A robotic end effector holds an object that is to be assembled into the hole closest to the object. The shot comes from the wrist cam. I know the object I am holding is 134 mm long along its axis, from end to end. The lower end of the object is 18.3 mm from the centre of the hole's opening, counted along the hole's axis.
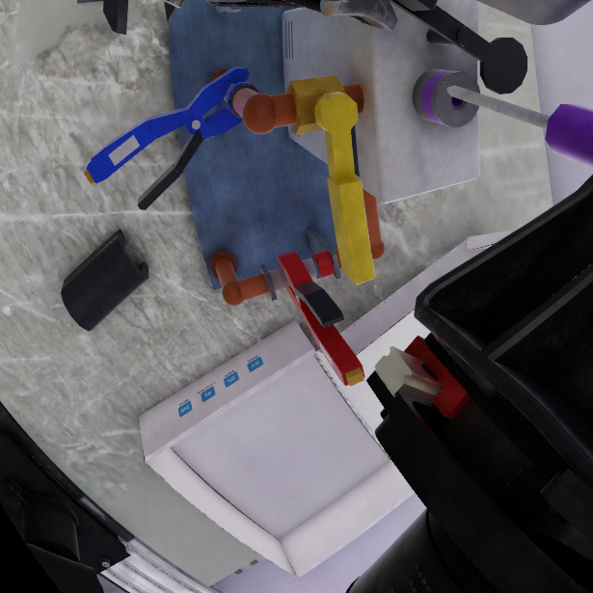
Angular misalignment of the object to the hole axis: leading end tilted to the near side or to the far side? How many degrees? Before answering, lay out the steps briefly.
If it were straight, the object would be seen about 34° from end-on
It's seen about 36° from end-on
Its rear end leans 36 - 34 = 2° to the far side, so its leading end points to the near side
Answer: near side, 2°
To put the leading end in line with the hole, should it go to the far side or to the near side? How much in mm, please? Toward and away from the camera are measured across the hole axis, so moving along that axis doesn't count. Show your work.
Leading end at [449, 89], hole at [458, 100]
Gap along the axis ≈ 18.3 mm
Pushed straight in, it lands at [428, 85]
Its miss has a component of 32.7 px to the near side
Scale that way ≈ 1.68 px/mm
Offset = 32.7 / 1.68 = 19.5 mm
Answer: far side, 19.5 mm
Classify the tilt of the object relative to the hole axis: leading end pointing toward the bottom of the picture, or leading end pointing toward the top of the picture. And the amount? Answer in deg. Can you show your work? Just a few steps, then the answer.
Leading end at [449, 89]
50 mm back along its center line: [523, 114]
If it were straight, that would be at [522, 103]
The difference has a component of 10.4 px toward the bottom of the picture
At about 2.69 px/mm, that's 10.4 / 2.69 = 3.9 mm
Its rear end leans asin(3.9 / 50) = 4° that way, so its leading end points toward the top of the picture
Answer: up, 4°
